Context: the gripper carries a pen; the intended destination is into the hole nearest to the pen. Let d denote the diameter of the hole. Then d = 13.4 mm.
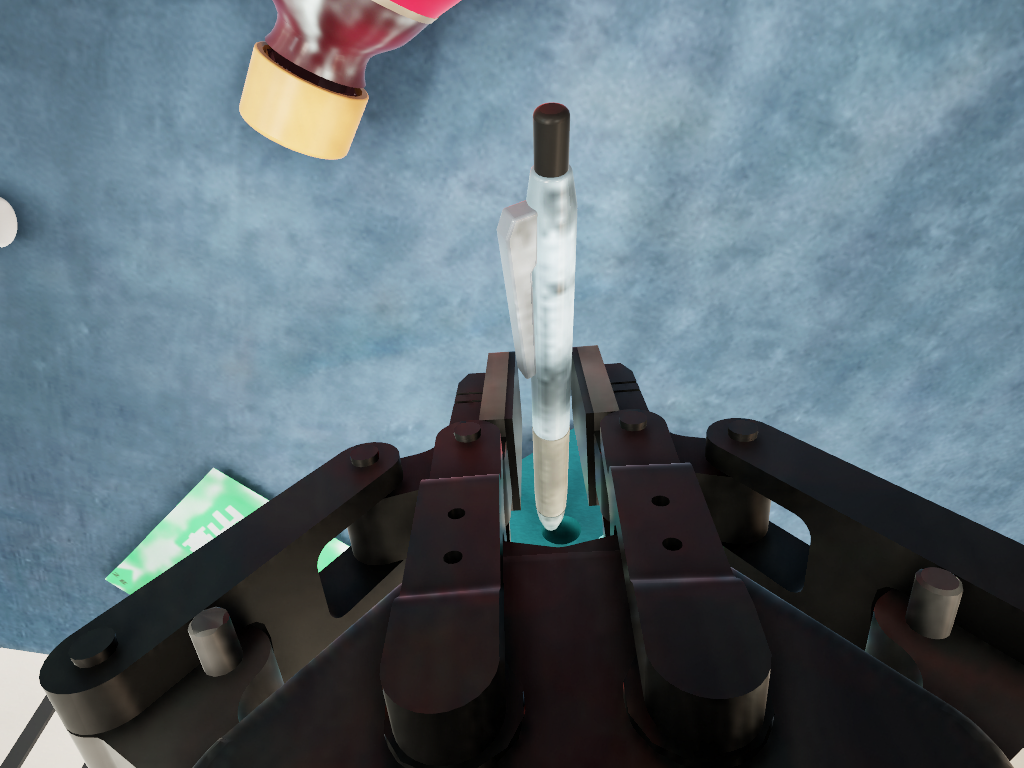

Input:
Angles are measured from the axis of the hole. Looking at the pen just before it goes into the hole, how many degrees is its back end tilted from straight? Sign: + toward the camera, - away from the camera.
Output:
+16°

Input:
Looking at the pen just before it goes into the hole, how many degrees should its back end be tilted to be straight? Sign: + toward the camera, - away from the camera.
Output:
-16°

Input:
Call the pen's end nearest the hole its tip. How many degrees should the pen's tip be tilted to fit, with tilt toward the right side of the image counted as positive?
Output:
2°

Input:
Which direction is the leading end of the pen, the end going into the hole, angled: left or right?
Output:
left

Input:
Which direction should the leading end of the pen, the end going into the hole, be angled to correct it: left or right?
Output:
right

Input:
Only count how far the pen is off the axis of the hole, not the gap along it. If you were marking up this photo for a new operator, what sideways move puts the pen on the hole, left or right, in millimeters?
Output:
Right, 3.3 mm
